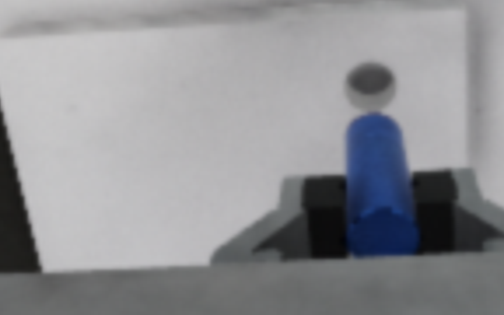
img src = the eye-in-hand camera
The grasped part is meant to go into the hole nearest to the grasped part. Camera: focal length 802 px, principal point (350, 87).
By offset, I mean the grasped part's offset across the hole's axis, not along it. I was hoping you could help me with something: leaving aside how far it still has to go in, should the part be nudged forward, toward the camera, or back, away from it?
back
